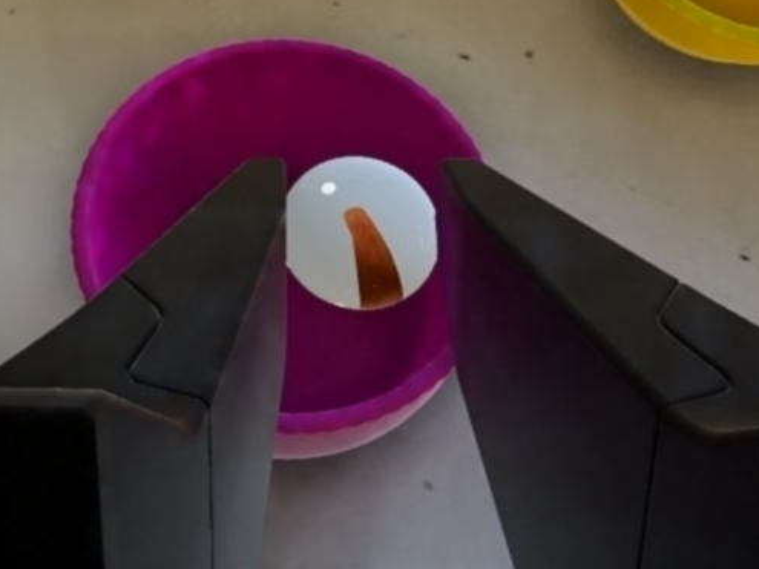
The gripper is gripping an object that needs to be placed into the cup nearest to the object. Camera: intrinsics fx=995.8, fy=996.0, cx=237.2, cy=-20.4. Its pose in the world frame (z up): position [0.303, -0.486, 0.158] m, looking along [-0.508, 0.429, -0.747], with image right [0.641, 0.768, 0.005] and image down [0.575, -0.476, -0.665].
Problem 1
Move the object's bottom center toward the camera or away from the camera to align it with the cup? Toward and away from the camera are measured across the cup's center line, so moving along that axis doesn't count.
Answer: Away
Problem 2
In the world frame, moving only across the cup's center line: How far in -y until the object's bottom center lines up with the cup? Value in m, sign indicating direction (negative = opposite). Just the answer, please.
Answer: -0.004
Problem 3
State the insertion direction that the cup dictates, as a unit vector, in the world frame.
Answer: [0.00, 0.00, -1.00]
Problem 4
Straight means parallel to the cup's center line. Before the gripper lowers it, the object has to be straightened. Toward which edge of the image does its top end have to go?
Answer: Right
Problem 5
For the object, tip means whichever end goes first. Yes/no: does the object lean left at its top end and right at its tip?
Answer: yes
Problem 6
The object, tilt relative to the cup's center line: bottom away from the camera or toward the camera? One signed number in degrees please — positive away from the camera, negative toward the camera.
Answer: 0
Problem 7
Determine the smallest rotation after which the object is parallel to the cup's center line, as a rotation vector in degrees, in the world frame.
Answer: [-2, 1, 0]
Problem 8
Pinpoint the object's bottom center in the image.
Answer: (357,242)
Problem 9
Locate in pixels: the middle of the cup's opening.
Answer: (286,205)
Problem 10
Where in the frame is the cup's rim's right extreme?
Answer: (489,238)
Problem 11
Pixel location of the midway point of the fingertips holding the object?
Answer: (350,204)
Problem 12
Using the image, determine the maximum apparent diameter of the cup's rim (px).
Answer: 402 px
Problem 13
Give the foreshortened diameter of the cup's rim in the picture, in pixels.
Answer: 361 px
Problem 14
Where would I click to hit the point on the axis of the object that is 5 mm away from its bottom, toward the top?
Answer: (359,221)
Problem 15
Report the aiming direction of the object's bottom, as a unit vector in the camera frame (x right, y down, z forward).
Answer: [0.03, 0.66, 0.75]
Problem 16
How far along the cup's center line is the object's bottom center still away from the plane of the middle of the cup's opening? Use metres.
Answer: 0.017 m
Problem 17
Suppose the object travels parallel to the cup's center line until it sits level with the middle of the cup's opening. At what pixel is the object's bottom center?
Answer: (344,305)
